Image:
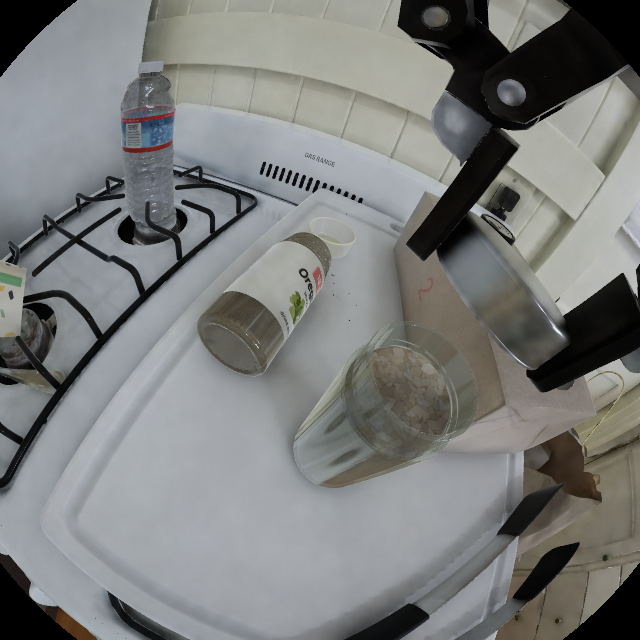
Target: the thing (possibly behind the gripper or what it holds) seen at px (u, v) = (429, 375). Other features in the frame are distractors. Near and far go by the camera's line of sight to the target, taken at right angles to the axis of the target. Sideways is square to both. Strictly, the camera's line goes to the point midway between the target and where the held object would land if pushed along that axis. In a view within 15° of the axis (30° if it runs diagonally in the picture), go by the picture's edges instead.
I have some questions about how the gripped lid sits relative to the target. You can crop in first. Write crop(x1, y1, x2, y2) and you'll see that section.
crop(270, 140, 580, 450)
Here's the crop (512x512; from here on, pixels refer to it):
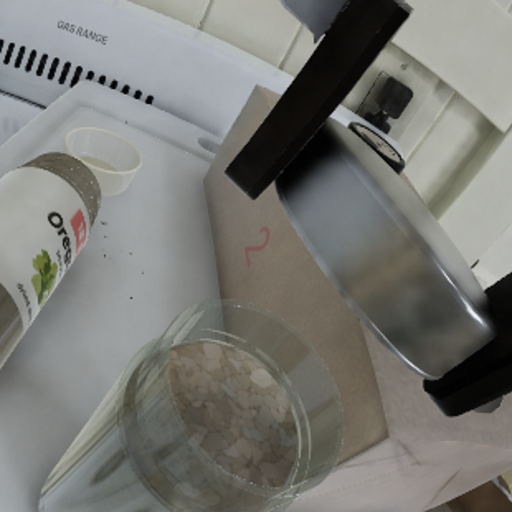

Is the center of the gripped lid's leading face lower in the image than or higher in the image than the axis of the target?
Higher

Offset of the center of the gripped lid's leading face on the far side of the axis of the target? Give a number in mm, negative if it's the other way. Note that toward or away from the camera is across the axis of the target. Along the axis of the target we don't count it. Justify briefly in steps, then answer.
Leading end at (367, 264), target at (262, 388)
Gap along the axis ≈ 22.1 mm
Pushed straight on, it lands at (295, 339)
Its miss has a component of 56.2 px further from the camera
Scale that way ≈ 3.5 px/mm
Offset = 56.2 / 3.5 = 16.1 mm
=> 16.1

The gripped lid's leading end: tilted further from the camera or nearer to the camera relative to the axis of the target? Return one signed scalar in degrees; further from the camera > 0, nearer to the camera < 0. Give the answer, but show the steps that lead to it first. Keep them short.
If it were straight, the gripped lid would be seen about 66° from end-on
It's seen about 76° from end-on
Its rear end leans 76 - 66 = 10° further from the camera, so its leading end points nearer to the camera
=> -10

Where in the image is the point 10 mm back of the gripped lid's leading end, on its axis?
(409, 226)

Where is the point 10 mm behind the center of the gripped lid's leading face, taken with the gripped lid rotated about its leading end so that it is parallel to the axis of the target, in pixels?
(403, 223)
